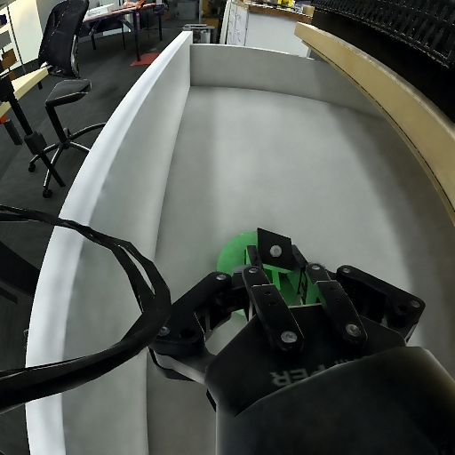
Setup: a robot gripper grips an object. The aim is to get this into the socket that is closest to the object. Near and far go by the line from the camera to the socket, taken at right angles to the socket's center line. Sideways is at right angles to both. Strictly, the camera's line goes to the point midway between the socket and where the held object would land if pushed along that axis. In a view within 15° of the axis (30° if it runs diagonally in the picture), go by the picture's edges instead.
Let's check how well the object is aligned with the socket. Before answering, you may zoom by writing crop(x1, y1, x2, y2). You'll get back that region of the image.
crop(200, 200, 320, 320)
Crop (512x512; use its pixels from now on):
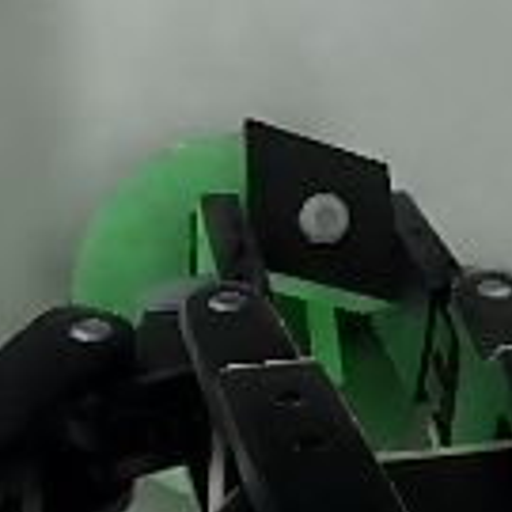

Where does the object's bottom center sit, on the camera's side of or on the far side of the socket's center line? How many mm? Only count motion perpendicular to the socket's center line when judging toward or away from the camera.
12 mm to the far side

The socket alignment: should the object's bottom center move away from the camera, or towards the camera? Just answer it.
Towards

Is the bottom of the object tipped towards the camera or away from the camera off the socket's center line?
Away

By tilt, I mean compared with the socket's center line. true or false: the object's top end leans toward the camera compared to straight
true
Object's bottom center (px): (296, 232)
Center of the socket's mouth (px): (264, 296)
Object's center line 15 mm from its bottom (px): (312, 219)
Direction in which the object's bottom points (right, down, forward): [0.00, 0.26, 0.97]
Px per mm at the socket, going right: 5.3
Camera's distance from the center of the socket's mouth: 17.9 cm
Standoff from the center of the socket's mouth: 5 mm
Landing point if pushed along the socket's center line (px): (289, 242)
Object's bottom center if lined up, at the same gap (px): (270, 287)
